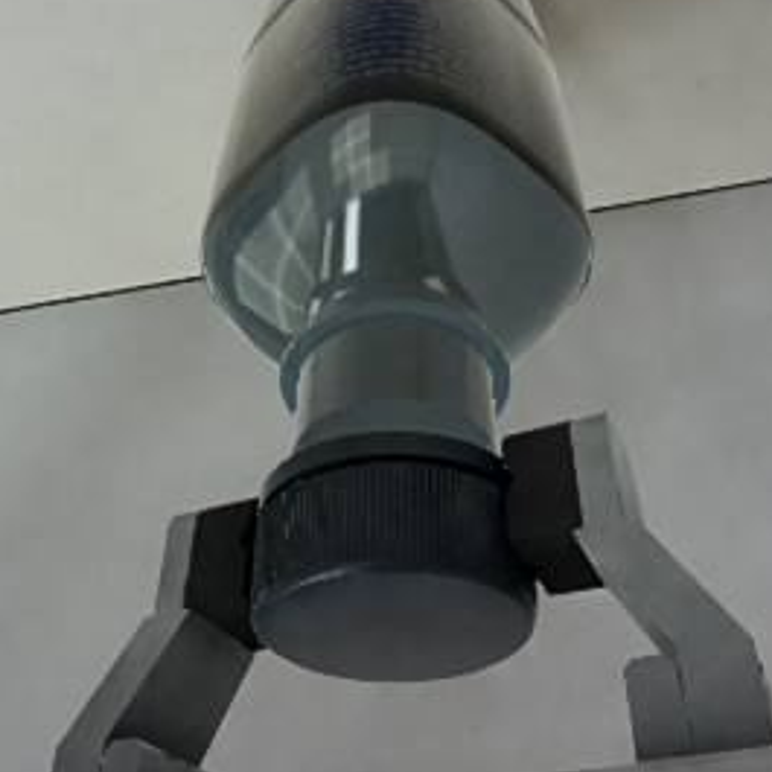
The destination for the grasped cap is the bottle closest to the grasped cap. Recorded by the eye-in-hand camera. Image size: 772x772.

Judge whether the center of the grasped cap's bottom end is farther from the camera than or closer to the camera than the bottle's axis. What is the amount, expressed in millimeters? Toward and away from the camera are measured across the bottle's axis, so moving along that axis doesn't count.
closer, 5.1 mm
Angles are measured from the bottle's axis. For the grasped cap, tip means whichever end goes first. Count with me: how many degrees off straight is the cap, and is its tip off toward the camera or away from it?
4 degrees, toward the camera.
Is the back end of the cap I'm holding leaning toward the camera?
No.
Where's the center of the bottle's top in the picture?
(394, 466)
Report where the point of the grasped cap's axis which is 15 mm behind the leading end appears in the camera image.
(394, 605)
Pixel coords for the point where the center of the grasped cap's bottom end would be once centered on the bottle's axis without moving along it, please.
(394, 526)
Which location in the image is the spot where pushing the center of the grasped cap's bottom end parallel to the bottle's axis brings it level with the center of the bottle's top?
(394, 446)
